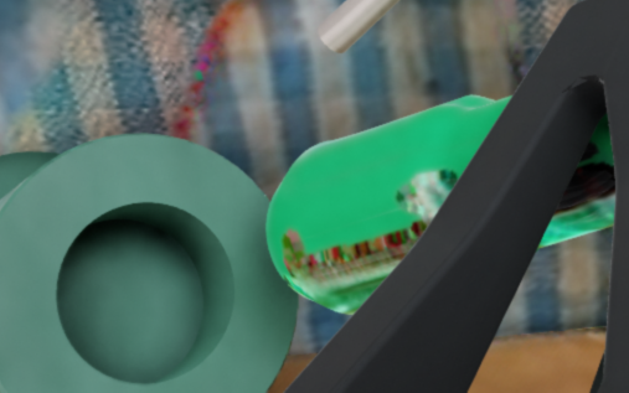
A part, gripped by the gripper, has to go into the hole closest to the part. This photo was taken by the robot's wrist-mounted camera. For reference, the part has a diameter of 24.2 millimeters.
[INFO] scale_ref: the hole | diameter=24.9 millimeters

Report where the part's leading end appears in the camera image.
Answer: [316, 237]

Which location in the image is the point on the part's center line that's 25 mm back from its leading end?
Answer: [433, 198]

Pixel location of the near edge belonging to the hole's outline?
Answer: [62, 328]

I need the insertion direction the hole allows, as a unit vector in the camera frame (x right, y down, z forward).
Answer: [-0.57, 0.31, 0.76]

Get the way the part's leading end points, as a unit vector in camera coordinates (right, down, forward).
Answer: [-0.72, 0.31, 0.62]

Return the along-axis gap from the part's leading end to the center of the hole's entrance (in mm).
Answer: 12

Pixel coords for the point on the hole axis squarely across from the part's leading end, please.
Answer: [179, 277]

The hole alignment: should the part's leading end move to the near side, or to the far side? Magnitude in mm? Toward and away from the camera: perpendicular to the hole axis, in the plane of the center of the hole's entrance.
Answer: 20 mm to the near side

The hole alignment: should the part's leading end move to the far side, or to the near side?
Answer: Near side

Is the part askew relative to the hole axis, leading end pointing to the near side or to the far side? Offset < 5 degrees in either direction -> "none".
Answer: Near side

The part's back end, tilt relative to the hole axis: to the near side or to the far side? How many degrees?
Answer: 12 degrees to the far side

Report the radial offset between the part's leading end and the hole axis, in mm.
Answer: 20
